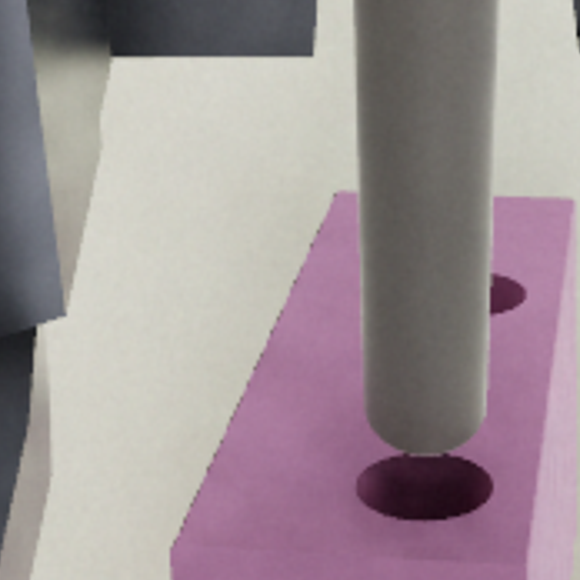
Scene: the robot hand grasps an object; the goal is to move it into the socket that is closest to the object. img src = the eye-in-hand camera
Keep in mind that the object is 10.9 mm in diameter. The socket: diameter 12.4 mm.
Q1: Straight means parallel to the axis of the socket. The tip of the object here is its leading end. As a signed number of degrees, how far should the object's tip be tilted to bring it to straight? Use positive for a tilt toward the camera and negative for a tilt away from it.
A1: +24°
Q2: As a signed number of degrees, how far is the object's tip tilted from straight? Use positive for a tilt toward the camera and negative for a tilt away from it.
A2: -24°
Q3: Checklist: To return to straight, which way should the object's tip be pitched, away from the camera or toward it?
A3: The tip should be pitched 24° toward the camera.
